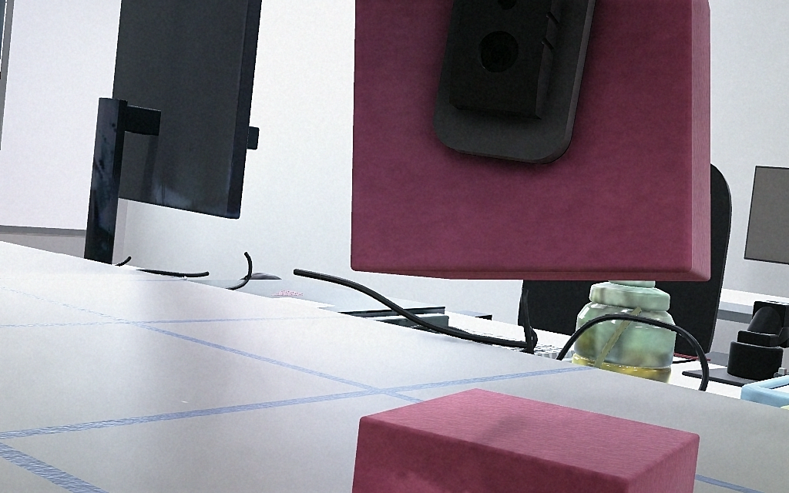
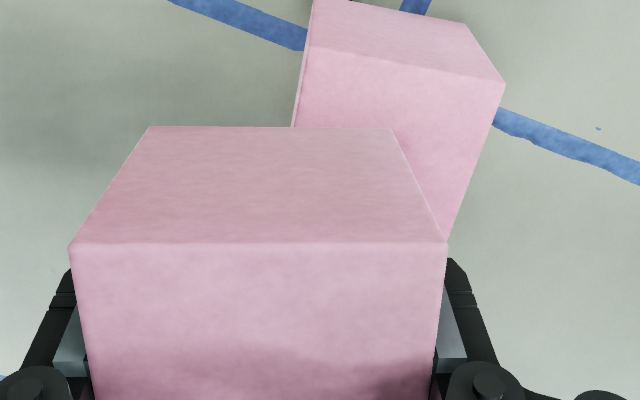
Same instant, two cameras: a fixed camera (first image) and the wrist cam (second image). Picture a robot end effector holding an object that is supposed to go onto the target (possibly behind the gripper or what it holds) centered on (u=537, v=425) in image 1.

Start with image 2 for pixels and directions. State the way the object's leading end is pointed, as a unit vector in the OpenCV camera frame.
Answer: [-0.05, -0.43, 0.90]
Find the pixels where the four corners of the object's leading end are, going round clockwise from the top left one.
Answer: (147, 124), (391, 126), (376, 318), (168, 320)
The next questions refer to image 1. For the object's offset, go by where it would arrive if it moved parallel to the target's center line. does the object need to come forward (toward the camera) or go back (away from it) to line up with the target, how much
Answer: back, 31.9 mm
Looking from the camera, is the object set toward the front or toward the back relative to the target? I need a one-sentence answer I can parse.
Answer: It is set toward the front.
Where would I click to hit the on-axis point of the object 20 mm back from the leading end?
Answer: (547, 172)
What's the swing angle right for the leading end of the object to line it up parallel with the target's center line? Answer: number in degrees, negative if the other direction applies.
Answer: -6
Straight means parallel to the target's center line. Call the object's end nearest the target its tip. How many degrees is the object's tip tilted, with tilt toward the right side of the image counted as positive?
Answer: 6°
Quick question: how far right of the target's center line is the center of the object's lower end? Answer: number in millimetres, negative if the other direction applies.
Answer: -1.8
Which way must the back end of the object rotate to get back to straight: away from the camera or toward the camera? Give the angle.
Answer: Toward the camera, 5°
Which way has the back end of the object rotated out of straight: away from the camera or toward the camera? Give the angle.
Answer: Away from the camera, 5°
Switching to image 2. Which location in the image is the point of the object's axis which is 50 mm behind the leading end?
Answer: (265, 358)
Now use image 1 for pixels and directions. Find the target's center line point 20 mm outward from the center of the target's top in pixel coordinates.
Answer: (548, 336)
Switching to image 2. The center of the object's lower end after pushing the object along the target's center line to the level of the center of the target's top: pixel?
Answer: (282, 165)
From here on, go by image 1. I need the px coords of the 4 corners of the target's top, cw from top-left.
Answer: (356, 415), (473, 386), (702, 433), (629, 480)
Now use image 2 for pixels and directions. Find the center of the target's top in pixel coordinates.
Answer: (384, 155)
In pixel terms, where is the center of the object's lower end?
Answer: (272, 230)
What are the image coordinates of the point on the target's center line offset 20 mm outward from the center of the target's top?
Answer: (389, 189)
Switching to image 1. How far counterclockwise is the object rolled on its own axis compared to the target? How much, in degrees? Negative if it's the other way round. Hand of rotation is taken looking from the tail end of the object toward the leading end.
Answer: 9
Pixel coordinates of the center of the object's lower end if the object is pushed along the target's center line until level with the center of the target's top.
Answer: (525, 457)
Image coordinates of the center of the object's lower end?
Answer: (546, 276)
